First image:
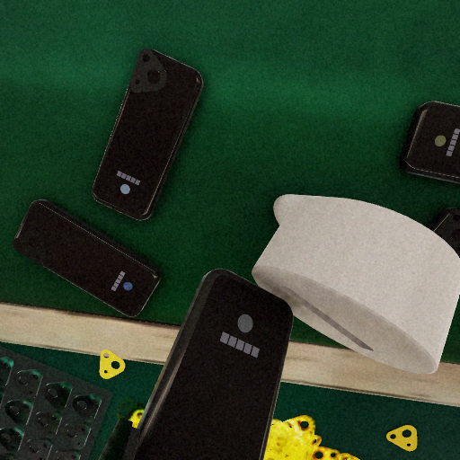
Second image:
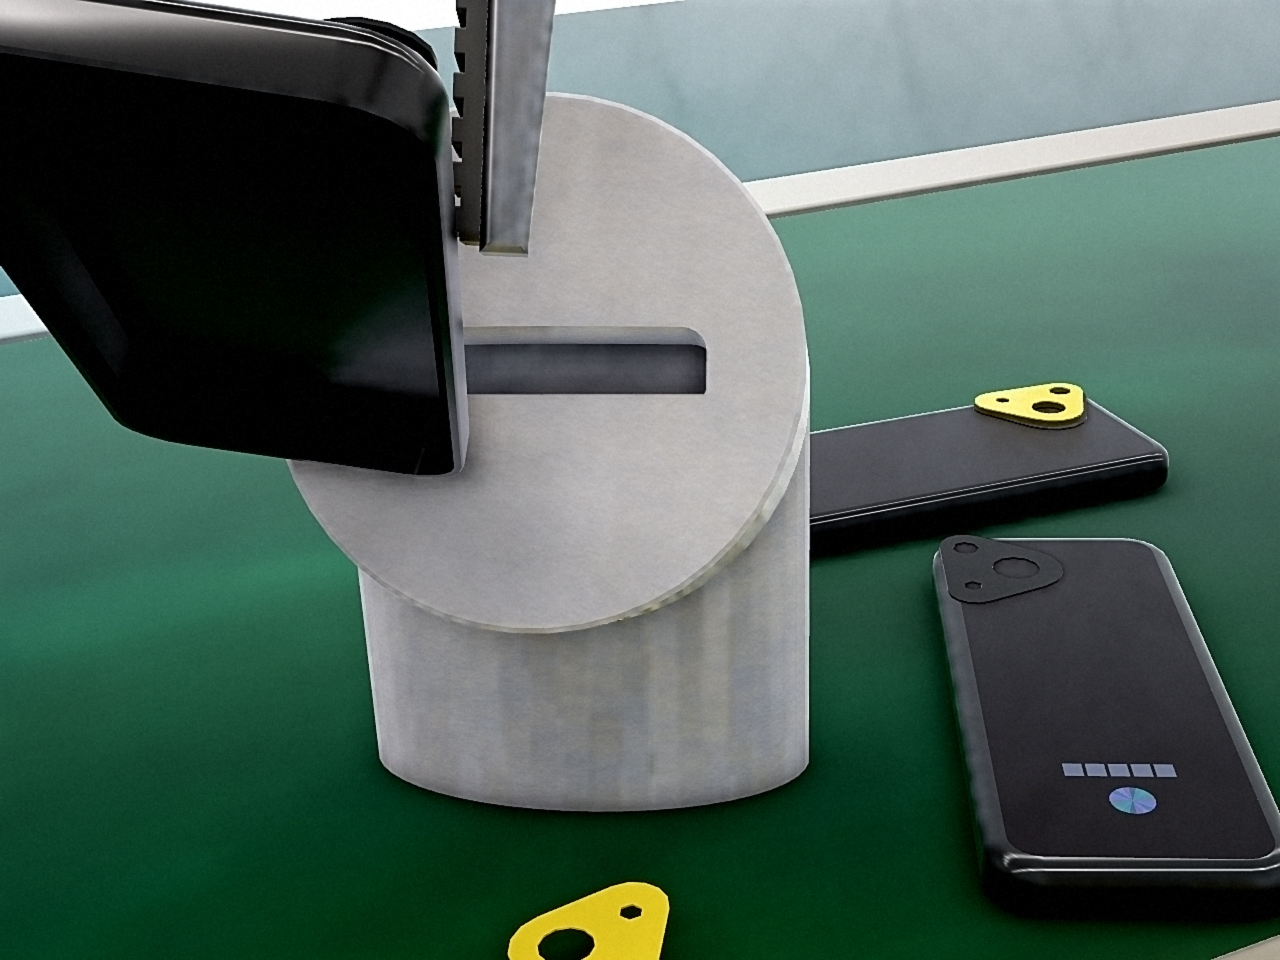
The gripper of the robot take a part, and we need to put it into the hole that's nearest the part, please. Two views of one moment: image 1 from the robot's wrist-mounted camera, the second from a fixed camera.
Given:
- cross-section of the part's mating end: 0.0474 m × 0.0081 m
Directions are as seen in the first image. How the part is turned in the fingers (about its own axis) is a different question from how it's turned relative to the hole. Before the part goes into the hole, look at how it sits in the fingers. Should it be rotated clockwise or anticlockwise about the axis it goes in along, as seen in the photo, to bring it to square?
It should be rotated anticlockwise.
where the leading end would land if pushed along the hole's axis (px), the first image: [259, 277]
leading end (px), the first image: [254, 285]
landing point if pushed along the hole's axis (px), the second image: [309, 437]
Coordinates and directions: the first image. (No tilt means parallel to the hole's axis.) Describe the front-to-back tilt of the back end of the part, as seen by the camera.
Leaning toward the camera
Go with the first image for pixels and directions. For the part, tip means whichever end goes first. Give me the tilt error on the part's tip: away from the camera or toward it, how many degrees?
Away from the camera, 7.0°
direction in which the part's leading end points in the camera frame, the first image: [0.34, -0.80, 0.49]
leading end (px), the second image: [300, 435]
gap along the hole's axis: 5 mm
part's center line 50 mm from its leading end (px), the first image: [215, 408]
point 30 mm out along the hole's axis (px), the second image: [491, 331]
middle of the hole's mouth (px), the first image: [325, 318]
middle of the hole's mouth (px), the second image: [532, 360]
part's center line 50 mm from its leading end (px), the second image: [252, 312]
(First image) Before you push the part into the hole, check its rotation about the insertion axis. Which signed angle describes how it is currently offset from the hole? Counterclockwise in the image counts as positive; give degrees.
-6.4°
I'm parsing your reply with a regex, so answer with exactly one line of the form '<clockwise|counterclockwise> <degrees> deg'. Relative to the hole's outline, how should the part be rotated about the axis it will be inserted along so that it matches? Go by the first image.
counterclockwise 6.4 deg
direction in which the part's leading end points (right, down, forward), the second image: [-0.08, 0.25, 0.96]
